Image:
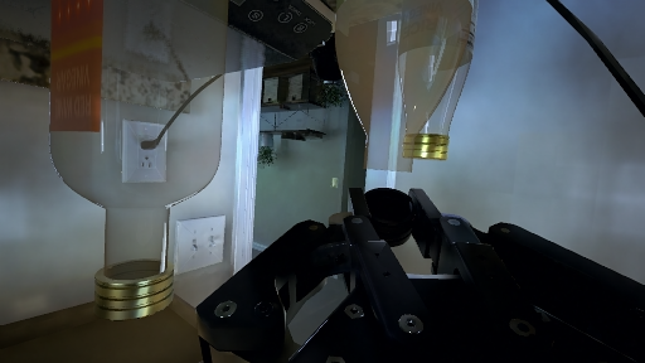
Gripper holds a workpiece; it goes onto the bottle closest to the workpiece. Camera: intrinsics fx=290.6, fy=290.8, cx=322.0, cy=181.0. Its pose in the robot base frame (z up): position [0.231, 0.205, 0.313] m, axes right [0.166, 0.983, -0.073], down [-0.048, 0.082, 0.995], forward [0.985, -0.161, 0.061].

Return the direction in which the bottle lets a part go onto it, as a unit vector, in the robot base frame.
[0.00, 0.00, -1.00]
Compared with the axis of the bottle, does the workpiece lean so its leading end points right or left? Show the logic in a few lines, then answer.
Leading end at (388, 204)
10 mm back along its center line: (385, 217)
If it were straight, that would be at (386, 222)
The difference has a component of 1.1 px left
At about 1.89 px/mm, that's 1.1 / 1.89 = 0.6 mm
Its tail end leans asin(0.6 / 10) = 3° that way, so its leading end points right
=> Right
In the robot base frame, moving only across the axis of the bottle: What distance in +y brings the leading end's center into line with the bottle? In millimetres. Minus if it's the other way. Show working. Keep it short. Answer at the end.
Move right ≈ -2.0 mm, along [-0.06, 1.00, 0.00]
Move away from the camera ≈ -0.3 mm, along [1.00, 0.06, 0.00]
y: -2.0 × 1.0 + -0.3 × 0.06 = -2.0 mm
=> -2.0
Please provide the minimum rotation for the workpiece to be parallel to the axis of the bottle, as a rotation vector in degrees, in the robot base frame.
[-1, -33, 0]
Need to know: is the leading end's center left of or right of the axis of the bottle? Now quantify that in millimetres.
Right, 2.0 mm
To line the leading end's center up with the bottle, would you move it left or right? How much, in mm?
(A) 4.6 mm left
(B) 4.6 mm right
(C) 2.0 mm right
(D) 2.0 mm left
D
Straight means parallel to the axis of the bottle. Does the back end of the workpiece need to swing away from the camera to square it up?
No
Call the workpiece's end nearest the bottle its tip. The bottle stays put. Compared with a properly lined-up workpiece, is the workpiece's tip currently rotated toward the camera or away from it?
The tip is rotated 32° toward the camera.
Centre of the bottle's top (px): (387, 170)
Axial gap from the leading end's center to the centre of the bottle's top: 17.9 mm
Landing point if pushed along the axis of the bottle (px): (391, 170)
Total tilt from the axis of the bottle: 33 deg
